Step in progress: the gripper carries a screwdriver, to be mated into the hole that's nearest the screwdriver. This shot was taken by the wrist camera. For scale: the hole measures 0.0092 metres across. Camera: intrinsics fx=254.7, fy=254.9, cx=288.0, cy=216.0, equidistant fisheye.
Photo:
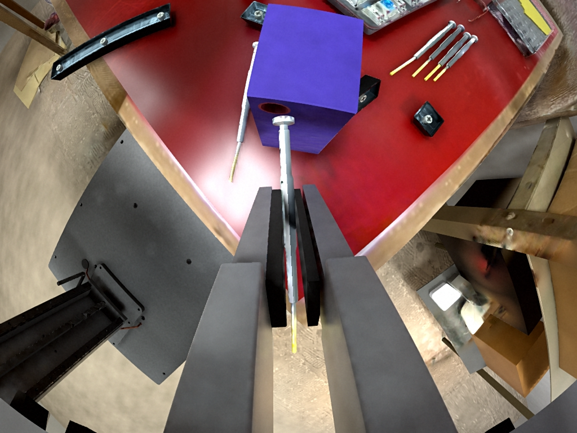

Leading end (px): (283, 117)
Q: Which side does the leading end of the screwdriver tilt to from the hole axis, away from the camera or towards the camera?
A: Towards
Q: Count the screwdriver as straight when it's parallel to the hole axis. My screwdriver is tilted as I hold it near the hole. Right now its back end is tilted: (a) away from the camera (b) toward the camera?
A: a
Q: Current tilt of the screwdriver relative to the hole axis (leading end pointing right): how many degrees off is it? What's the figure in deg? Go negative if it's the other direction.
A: -12
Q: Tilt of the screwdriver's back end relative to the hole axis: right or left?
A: Right
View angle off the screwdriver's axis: 76°
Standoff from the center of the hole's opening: 2.7 mm
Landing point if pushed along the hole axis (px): (284, 110)
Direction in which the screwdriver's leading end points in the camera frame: [-0.05, -0.99, -0.14]
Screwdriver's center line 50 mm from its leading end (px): (290, 268)
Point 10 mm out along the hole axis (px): (269, 137)
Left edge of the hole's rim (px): (260, 106)
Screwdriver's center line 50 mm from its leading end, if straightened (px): (260, 270)
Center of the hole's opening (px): (274, 108)
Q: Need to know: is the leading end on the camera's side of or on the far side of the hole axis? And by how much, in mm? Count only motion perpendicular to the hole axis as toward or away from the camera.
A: 0.0 mm
